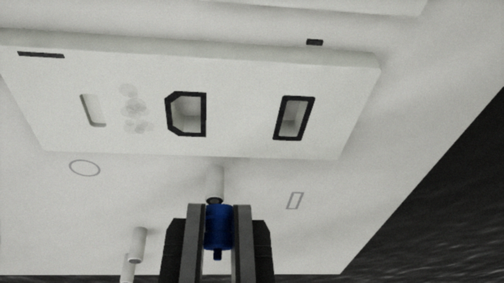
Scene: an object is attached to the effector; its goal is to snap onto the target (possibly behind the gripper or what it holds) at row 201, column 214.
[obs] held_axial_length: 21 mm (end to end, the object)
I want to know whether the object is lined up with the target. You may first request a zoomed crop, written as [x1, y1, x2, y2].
[160, 180, 260, 280]
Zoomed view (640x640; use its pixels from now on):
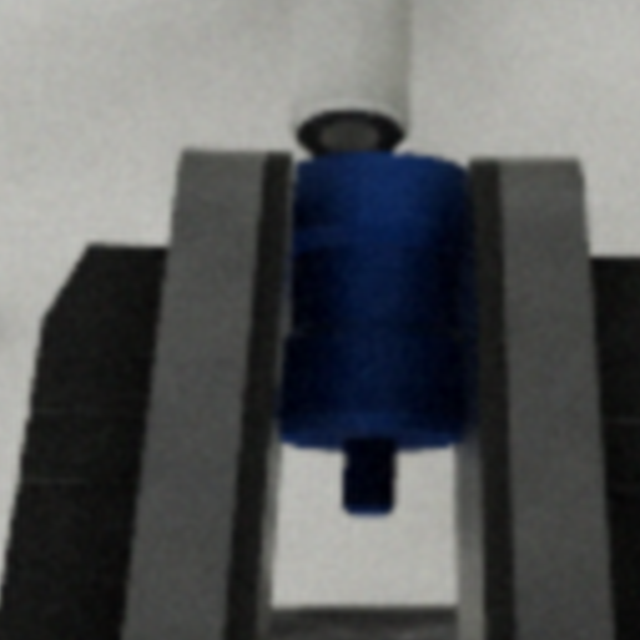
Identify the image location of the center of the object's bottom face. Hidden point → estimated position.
(379, 175)
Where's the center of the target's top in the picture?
(349, 137)
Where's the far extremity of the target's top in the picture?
(349, 167)
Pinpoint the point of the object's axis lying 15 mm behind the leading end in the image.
(371, 418)
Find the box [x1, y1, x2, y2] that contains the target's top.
[288, 106, 410, 167]
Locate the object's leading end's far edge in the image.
(378, 199)
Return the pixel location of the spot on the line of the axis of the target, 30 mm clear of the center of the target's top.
(335, 596)
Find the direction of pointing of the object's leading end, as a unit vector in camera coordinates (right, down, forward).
[-0.01, -0.91, 0.42]
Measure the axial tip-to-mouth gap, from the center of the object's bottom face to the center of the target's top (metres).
0.005
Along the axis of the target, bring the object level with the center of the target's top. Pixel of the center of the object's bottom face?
(381, 112)
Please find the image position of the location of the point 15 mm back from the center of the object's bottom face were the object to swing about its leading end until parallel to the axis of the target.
(374, 400)
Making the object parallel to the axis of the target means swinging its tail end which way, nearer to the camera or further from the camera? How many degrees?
14° nearer
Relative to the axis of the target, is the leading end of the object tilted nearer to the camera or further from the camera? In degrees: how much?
14° nearer
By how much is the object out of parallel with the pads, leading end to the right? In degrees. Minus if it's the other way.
0
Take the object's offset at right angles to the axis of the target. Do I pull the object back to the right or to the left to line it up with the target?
left
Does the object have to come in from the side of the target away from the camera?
No
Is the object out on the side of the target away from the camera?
No
